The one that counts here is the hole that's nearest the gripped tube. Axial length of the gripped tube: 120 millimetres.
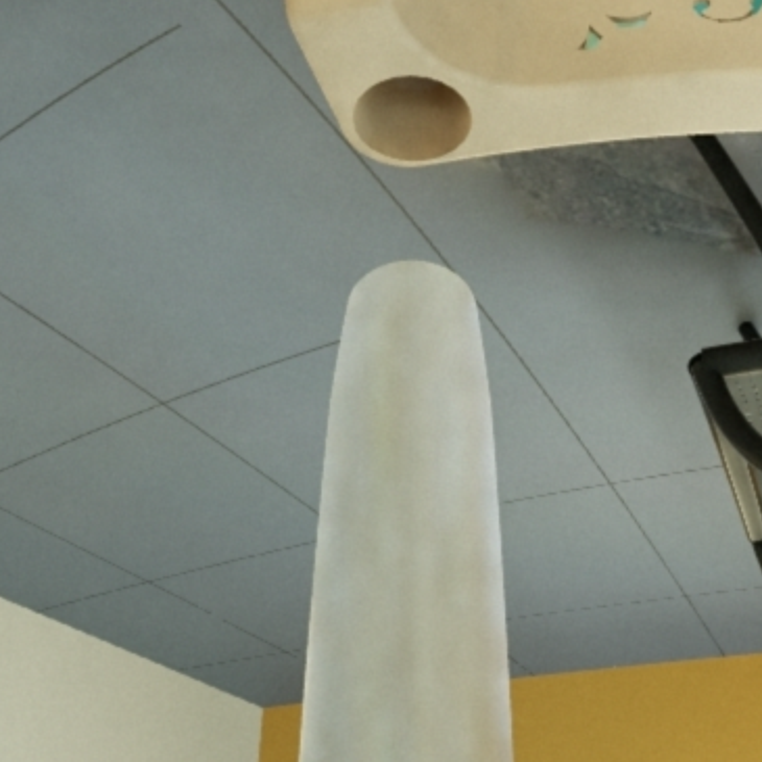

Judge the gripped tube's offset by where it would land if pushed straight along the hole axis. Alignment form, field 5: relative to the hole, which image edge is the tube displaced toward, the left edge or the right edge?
Right edge

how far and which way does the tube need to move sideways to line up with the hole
2 mm left

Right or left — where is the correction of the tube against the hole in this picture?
Left

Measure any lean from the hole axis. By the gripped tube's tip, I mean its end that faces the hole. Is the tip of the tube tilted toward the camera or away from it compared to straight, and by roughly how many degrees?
Away from the camera, 15°
